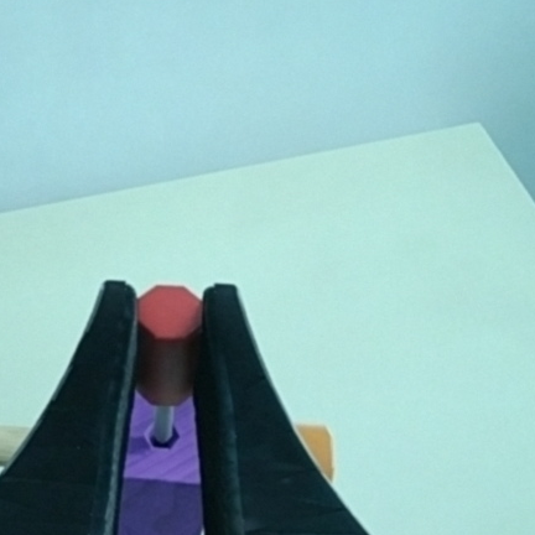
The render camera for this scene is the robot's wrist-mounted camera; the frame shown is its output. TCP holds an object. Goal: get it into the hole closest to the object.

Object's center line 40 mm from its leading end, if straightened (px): (169, 345)
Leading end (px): (162, 439)
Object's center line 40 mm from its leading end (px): (168, 334)
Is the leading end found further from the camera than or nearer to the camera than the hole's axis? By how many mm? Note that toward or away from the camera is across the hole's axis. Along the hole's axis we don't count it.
Nearer, 2 mm
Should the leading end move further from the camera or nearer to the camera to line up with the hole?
Further
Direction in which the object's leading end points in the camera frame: [-0.03, 0.62, 0.79]
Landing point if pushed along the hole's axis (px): (162, 442)
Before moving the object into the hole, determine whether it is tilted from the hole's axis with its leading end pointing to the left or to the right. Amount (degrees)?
Right, 1°
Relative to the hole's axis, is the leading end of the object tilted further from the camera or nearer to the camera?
Nearer
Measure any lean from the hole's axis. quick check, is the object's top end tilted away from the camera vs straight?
yes
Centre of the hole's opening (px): (161, 435)
